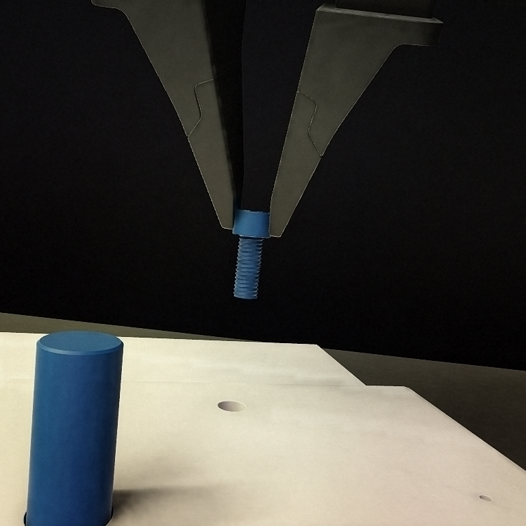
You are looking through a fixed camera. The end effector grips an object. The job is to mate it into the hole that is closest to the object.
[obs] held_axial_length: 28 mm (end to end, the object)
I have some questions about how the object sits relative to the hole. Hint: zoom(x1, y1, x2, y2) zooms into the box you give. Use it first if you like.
zoom(140, 160, 410, 430)
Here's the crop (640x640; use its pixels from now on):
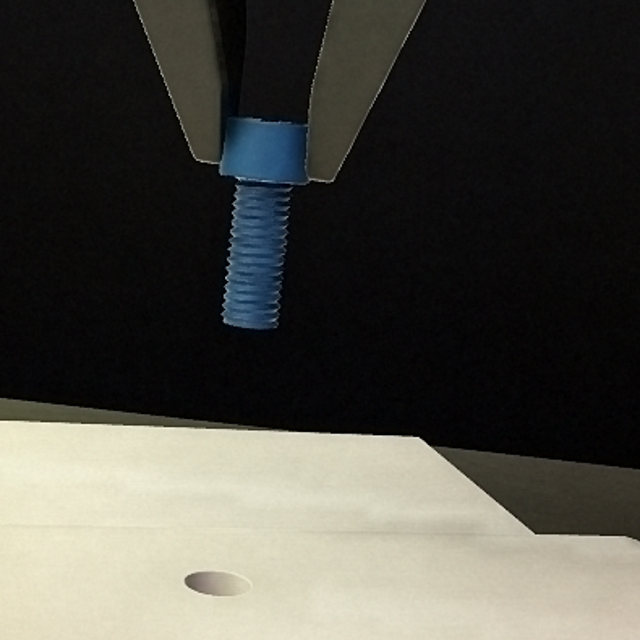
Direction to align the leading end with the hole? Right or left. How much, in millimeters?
left, 1 mm
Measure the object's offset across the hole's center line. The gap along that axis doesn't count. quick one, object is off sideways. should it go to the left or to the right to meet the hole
to the left
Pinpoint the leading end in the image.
[249, 323]
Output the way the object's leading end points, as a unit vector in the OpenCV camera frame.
[-0.11, 0.99, 0.10]
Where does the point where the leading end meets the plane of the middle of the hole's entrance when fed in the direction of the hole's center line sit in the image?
[225, 562]
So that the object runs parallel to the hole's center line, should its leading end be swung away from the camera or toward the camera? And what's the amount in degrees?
0 deg
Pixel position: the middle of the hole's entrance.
[217, 582]
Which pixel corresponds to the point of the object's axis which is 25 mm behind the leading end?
[268, 145]
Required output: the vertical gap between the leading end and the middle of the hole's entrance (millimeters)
35 mm
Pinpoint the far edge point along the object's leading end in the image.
[249, 318]
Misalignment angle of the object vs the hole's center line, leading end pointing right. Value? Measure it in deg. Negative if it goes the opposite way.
0
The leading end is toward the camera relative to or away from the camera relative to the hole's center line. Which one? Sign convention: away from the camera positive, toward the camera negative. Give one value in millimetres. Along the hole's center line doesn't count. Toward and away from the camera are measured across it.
8
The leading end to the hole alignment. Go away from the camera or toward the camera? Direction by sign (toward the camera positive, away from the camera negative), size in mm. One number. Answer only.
8
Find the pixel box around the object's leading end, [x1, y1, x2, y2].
[220, 318, 278, 329]
